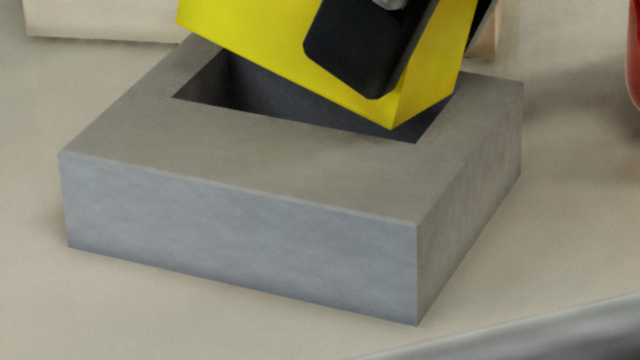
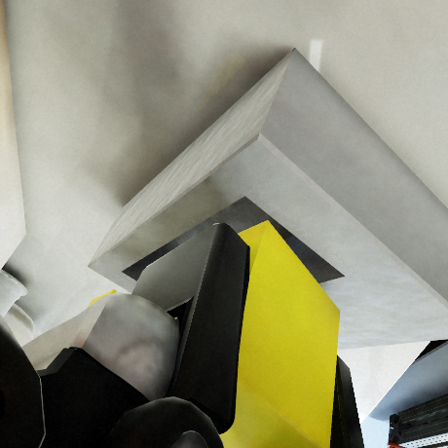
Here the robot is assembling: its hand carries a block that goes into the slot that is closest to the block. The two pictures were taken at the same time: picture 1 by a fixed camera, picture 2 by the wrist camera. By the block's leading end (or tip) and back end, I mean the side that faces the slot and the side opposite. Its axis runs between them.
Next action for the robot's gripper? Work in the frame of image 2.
Tilt the block's back end 14 degrees away from the camera, pivoting on its leading end. Turn it 9 degrees counterclockwise, as seen from its back end. Then slide it straight in.
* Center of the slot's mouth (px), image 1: (315, 92)
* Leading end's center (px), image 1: (313, 59)
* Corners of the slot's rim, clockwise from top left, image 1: (170, 97), (226, 45), (461, 86), (415, 144)
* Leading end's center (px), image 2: (202, 302)
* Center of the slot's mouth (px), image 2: (213, 273)
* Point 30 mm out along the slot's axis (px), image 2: (169, 383)
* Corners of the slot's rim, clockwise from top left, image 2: (120, 271), (244, 195), (345, 276), (195, 317)
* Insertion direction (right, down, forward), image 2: [0.32, -0.80, 0.51]
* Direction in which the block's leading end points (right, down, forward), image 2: [0.27, -0.66, 0.70]
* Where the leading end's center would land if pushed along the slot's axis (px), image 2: (213, 274)
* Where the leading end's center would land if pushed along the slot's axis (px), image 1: (314, 92)
